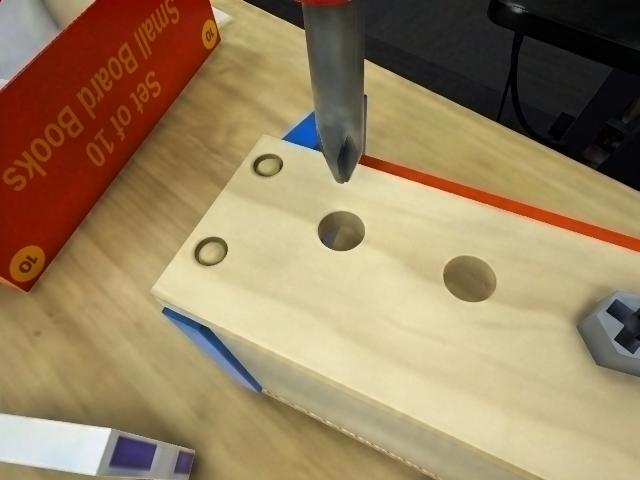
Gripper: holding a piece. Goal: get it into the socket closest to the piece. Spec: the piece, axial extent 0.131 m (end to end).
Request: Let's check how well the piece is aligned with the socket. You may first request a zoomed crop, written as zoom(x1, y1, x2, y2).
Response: zoom(210, 20, 470, 280)
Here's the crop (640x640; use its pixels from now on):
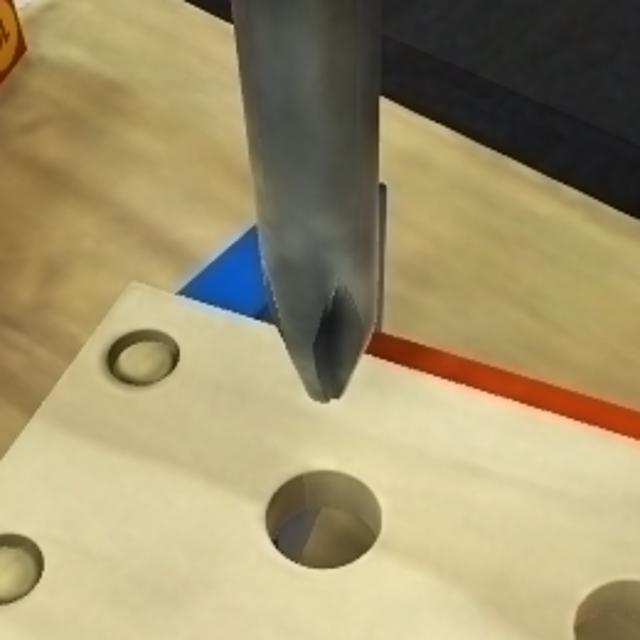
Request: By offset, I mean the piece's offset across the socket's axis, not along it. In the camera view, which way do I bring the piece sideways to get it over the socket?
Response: To the left
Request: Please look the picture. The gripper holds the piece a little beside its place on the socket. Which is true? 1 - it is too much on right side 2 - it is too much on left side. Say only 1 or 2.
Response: 1
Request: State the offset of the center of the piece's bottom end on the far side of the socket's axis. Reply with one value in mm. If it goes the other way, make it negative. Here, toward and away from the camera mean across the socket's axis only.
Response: -1.4
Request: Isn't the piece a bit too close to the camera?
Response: Yes
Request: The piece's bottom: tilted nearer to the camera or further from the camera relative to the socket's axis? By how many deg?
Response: Further, 1°
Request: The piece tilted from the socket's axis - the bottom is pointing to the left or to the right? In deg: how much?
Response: Right, 1°
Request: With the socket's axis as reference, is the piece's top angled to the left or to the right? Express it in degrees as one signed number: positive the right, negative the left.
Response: -1
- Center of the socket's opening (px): (323, 517)
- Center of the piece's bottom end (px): (326, 389)
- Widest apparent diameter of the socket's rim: 115 px
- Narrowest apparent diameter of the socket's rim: 98 px
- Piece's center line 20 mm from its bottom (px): (318, 246)
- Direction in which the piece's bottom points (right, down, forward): [0.08, 0.50, 0.86]
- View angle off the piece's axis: 38°
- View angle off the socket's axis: 32°
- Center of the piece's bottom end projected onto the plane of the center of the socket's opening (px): (330, 526)
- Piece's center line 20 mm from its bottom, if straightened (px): (321, 244)
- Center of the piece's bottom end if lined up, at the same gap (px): (317, 378)
